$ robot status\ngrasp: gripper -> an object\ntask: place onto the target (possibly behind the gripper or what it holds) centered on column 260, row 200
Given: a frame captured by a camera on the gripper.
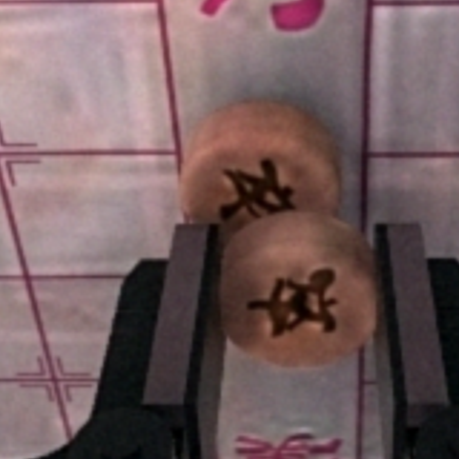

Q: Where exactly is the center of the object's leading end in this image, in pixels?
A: [299, 268]

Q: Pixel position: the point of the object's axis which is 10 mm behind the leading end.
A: [298, 313]

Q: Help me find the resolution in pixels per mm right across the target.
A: 6.6

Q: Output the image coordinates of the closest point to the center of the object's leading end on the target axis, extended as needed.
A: [259, 213]

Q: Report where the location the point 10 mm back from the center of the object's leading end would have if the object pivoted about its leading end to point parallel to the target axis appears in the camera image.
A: [297, 318]

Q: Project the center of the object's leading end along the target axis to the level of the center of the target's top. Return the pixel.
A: [299, 254]

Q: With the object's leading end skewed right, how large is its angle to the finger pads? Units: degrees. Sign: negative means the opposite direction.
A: 0

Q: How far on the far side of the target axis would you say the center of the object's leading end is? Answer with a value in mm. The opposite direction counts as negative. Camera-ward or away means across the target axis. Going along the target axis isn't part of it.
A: 11.4

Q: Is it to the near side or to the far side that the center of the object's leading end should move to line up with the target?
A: near side

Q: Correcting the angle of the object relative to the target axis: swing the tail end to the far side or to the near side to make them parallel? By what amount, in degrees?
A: far side, 5°

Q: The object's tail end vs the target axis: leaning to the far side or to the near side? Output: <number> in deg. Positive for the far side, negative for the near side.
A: -5

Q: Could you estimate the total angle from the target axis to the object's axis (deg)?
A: 5°
